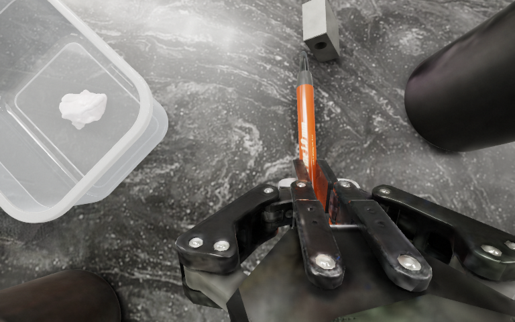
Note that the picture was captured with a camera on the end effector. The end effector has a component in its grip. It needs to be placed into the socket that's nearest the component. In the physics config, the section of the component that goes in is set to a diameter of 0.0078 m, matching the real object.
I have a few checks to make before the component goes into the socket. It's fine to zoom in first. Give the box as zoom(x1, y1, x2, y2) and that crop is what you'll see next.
zoom(260, 20, 360, 120)
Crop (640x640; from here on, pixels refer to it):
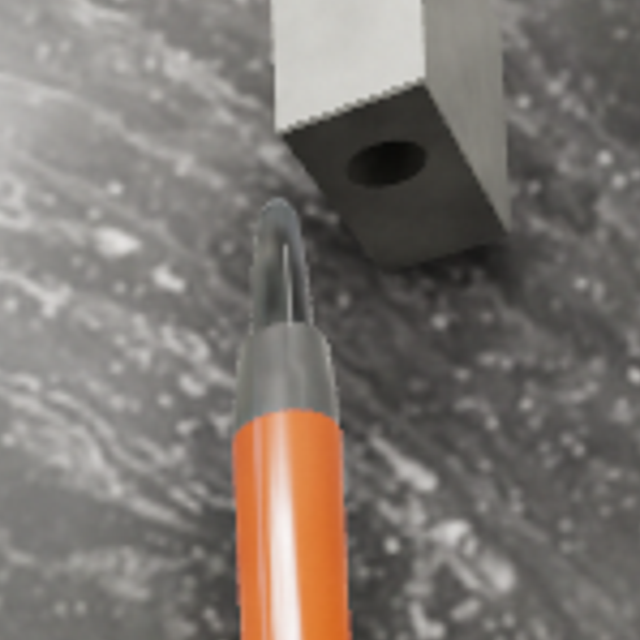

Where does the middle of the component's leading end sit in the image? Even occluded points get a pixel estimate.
(276,202)

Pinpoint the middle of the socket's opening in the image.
(386,164)

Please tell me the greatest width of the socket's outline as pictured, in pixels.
84

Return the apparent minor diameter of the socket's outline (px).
44

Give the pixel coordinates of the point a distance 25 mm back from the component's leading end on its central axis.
(283,363)

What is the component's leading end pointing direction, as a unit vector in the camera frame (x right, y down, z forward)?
[0.02, -0.96, 0.27]

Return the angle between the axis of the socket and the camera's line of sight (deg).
60

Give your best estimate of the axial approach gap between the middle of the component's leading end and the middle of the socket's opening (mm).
6.6

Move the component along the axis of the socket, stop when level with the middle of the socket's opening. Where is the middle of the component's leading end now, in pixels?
(274,155)

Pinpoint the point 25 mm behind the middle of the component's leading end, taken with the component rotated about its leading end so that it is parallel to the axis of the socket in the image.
(282,382)

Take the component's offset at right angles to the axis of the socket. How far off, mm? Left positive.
14.5 mm

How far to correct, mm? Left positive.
-14.5 mm

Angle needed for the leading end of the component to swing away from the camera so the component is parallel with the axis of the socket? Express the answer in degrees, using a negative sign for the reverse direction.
-11

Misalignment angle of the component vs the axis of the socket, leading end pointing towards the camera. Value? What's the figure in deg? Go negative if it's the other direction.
-11

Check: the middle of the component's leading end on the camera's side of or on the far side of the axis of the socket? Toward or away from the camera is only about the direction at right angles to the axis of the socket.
camera's side

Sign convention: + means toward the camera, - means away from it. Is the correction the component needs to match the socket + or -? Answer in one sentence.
The correction is -.

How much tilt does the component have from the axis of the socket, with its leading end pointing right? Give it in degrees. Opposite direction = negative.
-1
